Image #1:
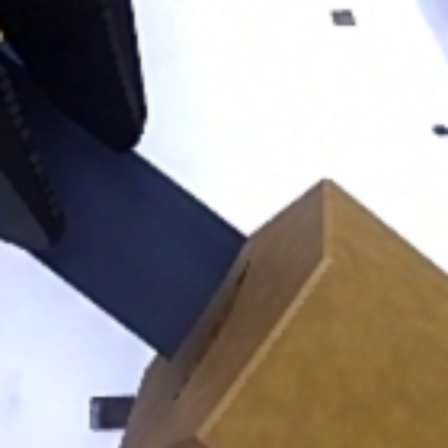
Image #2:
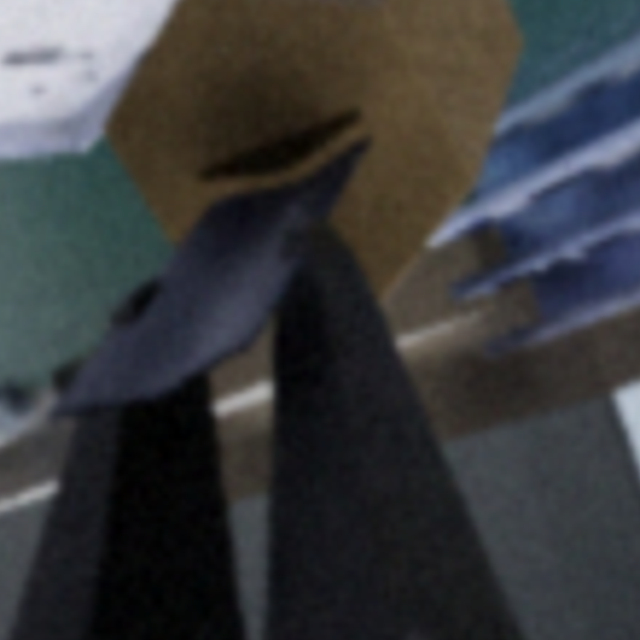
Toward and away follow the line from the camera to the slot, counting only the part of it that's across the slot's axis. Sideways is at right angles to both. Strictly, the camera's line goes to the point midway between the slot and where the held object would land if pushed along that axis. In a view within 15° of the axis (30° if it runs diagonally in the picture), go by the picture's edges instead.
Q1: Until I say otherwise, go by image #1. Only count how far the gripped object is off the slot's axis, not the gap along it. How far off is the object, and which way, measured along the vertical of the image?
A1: 2 mm toward the top
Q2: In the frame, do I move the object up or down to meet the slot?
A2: down
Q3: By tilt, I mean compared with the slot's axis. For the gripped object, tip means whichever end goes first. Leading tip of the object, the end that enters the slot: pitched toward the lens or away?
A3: Toward the lens
